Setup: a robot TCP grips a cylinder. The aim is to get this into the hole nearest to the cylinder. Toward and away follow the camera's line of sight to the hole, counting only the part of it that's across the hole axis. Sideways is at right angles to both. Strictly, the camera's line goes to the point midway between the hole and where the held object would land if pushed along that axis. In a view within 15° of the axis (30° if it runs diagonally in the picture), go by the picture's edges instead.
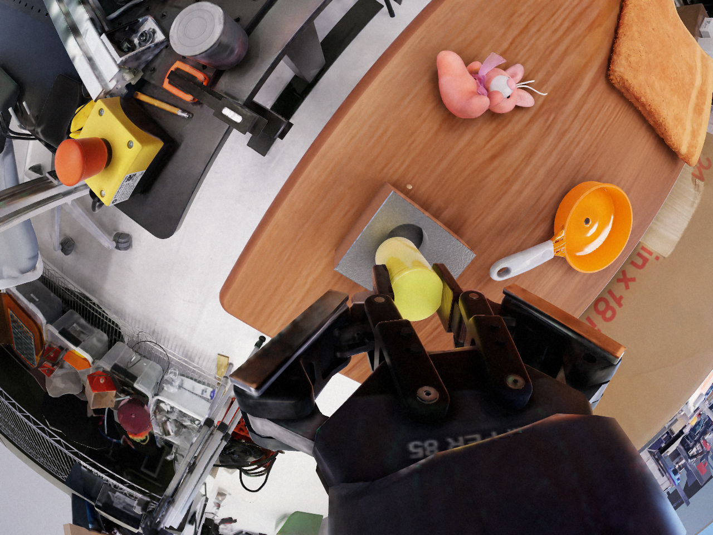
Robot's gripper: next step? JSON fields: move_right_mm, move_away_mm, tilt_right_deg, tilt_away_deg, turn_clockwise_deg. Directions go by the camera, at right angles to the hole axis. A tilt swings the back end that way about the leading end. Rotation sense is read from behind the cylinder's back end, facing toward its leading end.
{"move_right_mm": 9.7, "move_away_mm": -1.5, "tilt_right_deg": -2, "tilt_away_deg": 4, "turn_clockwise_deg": 0}
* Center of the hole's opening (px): [406, 245]
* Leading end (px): [396, 257]
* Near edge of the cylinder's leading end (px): [387, 238]
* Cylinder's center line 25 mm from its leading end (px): [403, 271]
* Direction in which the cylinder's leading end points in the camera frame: [-0.04, -0.35, 0.94]
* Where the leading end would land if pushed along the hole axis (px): [394, 253]
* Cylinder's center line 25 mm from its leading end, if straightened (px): [403, 274]
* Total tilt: 4.9°
